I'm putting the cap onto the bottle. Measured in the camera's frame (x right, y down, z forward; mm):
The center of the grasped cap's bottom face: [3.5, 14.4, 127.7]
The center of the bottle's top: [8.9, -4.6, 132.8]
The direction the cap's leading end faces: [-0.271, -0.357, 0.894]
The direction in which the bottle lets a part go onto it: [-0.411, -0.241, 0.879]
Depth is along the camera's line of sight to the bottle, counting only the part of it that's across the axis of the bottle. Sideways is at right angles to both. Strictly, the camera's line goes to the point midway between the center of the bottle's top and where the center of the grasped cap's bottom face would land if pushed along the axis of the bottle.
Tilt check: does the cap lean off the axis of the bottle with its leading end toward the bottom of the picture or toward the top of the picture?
up
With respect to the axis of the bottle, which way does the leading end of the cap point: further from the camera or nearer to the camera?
further
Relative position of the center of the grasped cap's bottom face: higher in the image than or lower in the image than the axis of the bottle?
lower
